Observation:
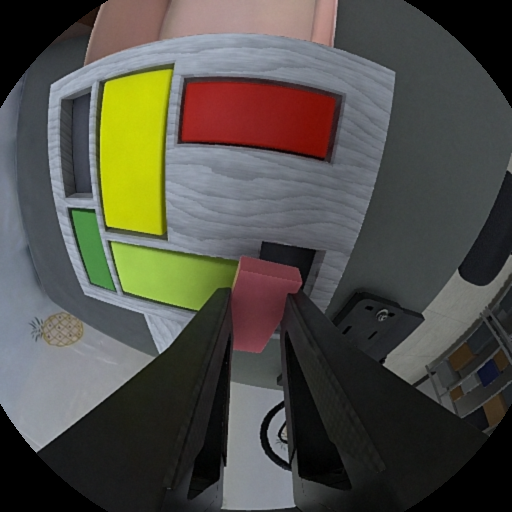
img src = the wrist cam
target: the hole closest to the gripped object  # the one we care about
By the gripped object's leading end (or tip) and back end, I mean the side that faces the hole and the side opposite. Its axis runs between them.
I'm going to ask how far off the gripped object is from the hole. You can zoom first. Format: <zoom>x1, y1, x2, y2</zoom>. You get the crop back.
<zoom>190, 180, 380, 370</zoom>
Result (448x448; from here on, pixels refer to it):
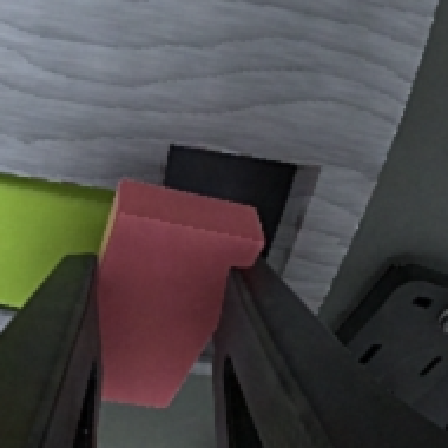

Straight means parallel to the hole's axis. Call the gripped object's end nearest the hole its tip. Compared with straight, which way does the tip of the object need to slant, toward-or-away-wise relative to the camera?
Away from the camera

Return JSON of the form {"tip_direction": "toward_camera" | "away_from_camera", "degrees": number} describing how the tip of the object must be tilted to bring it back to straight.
{"tip_direction": "away_from_camera", "degrees": 3}

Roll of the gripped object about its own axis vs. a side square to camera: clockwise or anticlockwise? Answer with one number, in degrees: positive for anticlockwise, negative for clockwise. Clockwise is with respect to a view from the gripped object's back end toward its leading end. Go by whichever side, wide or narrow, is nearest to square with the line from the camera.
-16

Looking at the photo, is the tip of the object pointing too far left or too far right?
It's pointing too far left.

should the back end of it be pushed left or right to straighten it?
left

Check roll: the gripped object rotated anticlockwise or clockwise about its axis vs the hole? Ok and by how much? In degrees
8° clockwise

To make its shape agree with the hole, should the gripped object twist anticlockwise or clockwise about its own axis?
anticlockwise

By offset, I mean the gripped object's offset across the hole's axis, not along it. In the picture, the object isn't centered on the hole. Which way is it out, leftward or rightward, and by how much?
Leftward, 10.4 mm

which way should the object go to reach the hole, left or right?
right

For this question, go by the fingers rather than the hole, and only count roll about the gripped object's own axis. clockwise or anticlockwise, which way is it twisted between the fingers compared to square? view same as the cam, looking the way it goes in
clockwise
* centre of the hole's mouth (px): [212, 276]
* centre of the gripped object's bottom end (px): [147, 297]
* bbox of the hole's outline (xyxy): [132, 143, 319, 364]
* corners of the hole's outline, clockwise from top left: [166, 143], [319, 167], [242, 364], [132, 352]
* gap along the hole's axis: 0.53 cm
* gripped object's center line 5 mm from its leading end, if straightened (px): [145, 321]
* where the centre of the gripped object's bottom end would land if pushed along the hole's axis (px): [150, 275]
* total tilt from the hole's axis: 6°
